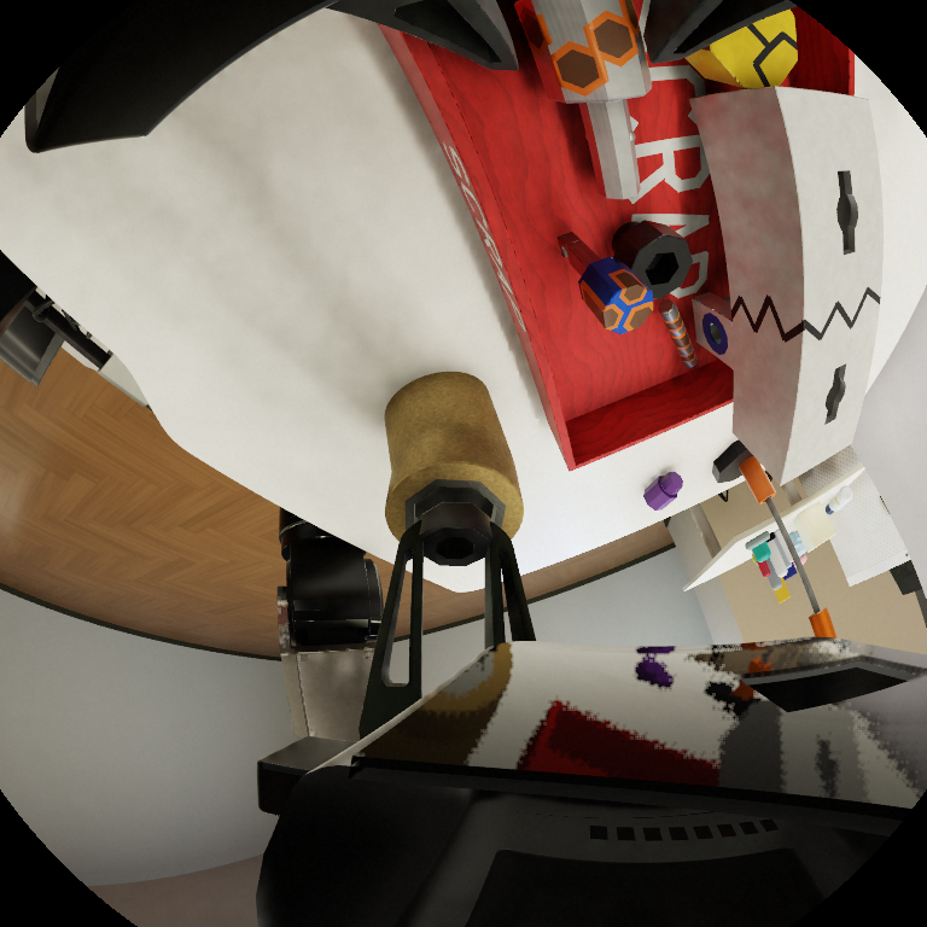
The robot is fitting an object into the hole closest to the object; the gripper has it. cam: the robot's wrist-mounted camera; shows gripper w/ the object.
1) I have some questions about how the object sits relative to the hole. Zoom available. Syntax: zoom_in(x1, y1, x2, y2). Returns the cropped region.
zoom_in(350, 430, 520, 600)
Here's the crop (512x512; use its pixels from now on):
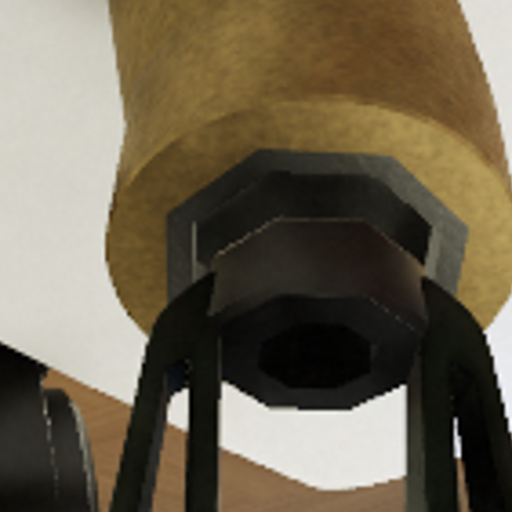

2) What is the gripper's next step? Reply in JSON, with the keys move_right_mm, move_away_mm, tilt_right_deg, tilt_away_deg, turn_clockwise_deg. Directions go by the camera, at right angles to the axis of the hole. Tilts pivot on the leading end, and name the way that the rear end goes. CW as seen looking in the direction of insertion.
{"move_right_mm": 0.0, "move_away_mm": 2.0, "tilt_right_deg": 0, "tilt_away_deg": -7, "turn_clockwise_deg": 0}
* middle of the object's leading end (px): (315, 281)
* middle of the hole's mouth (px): (314, 267)
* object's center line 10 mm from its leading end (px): (316, 350)
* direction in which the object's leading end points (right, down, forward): [-0.03, -0.68, 0.73]
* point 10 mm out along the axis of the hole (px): (315, 327)
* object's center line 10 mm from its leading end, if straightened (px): (315, 344)
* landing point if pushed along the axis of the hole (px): (314, 255)
